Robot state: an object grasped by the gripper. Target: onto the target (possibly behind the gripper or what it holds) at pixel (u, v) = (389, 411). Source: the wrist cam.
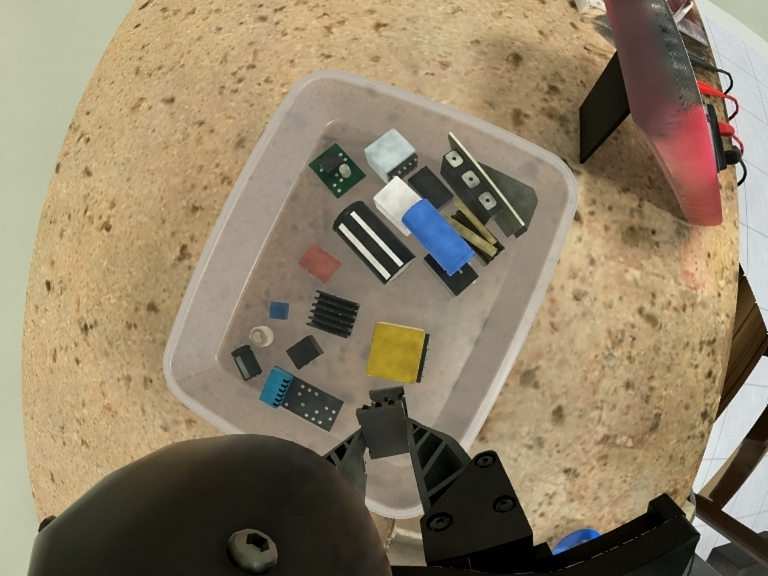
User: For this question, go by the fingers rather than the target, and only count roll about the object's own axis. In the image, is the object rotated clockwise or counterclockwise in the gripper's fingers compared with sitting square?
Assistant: clockwise
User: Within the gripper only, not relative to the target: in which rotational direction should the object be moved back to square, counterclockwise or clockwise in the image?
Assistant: Counterclockwise
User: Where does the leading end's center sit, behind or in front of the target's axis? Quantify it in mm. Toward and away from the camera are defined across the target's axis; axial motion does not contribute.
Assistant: in front, 5.4 mm
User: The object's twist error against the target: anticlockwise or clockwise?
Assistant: The twist error is anticlockwise.
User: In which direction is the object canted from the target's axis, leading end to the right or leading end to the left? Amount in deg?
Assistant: left, 8°
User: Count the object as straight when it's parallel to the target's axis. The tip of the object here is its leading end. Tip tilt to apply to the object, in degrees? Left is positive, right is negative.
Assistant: -8°
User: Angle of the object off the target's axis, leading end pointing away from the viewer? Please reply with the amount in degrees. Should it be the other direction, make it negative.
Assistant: -14
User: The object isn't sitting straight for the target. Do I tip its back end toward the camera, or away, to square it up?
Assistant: Toward
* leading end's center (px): (385, 427)
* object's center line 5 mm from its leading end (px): (385, 434)
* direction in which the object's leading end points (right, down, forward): [0.00, -0.21, 0.98]
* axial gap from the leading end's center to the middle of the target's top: 44.7 mm
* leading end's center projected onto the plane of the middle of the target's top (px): (392, 402)
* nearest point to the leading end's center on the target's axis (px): (382, 438)
